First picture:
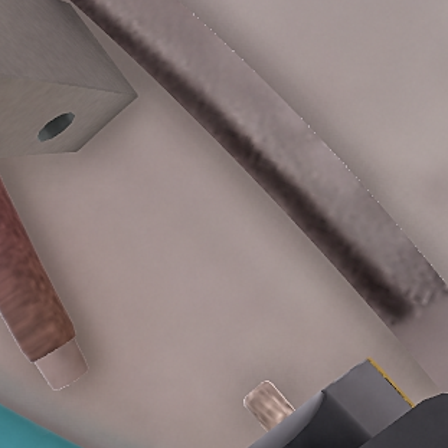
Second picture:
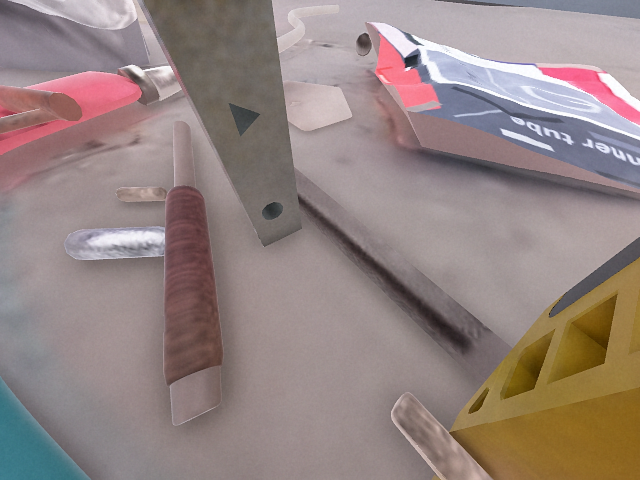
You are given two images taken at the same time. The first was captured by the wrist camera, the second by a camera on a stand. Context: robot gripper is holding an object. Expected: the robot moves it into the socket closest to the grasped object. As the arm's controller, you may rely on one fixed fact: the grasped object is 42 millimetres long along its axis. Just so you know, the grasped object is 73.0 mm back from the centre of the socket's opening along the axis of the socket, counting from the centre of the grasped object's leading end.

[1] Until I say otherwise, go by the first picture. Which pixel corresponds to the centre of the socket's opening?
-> (55, 127)
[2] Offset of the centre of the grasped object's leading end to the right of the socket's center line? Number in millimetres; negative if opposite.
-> +1.7
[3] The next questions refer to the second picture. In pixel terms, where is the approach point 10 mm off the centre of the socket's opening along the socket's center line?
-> (283, 227)
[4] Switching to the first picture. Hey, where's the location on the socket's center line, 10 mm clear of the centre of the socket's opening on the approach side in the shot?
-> (79, 161)
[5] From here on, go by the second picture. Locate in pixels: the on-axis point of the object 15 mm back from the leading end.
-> (460, 472)
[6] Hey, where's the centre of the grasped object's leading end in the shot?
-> (397, 402)
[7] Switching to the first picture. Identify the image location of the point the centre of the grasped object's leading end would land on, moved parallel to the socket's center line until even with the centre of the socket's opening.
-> (64, 125)
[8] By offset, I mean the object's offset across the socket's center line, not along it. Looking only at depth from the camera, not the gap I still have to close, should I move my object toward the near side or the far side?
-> Toward the near side.
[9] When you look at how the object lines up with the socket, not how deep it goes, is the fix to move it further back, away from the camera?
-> No
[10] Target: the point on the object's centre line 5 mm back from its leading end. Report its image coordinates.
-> (268, 406)
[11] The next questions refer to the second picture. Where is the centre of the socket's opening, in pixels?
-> (272, 211)
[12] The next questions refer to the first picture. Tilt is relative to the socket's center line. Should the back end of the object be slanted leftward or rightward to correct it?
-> It should be slanted leftward.
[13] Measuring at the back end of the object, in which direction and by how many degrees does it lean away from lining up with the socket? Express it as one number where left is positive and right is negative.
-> -4°
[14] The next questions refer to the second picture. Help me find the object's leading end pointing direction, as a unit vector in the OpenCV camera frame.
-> [-0.66, -0.52, 0.54]
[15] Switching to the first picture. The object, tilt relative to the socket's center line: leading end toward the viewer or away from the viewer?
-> away
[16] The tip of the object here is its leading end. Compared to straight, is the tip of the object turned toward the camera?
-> No
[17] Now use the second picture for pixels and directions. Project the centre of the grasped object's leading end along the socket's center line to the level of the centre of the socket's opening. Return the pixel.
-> (275, 214)
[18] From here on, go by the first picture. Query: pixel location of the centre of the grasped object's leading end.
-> (253, 389)
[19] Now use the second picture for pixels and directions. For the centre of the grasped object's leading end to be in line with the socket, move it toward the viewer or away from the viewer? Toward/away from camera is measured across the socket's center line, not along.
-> toward
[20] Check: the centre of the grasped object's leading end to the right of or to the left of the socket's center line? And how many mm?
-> right, 0.2 mm
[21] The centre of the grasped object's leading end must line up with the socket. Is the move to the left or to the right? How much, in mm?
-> left, 0.2 mm
